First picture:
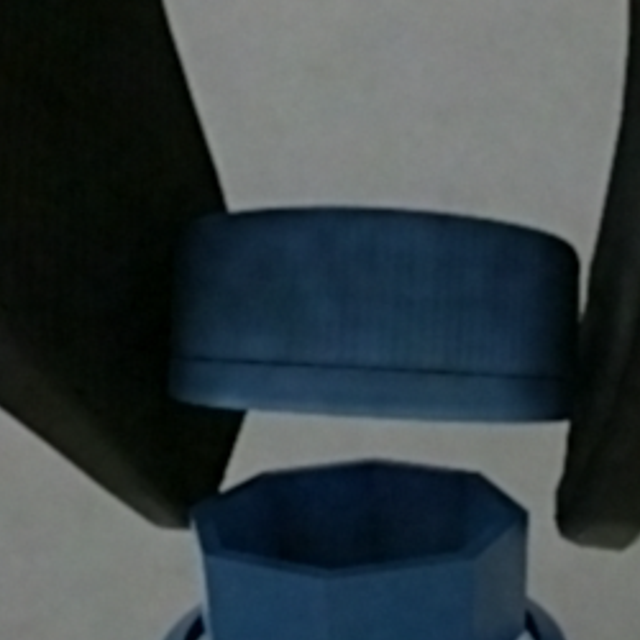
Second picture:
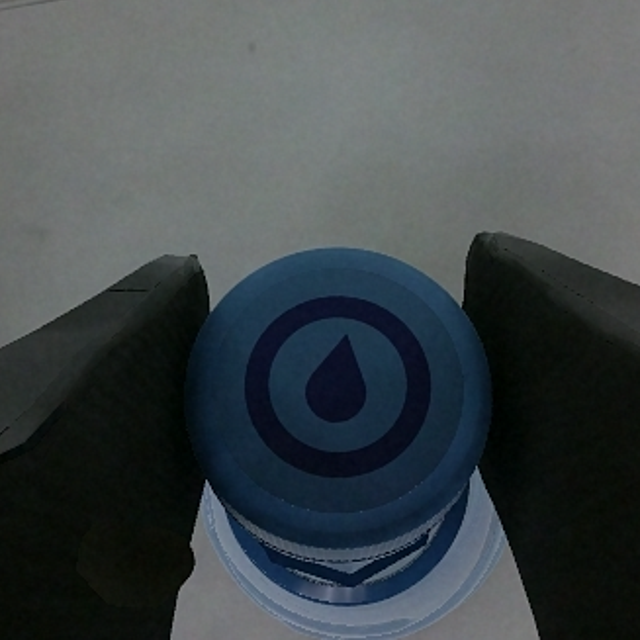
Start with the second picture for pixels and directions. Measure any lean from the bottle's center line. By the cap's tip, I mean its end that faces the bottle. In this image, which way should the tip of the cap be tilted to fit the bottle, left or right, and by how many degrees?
Right, 3.6 degrees
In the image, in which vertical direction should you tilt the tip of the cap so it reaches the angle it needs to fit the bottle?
Up
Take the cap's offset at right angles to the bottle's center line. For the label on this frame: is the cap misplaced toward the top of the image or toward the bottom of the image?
Top
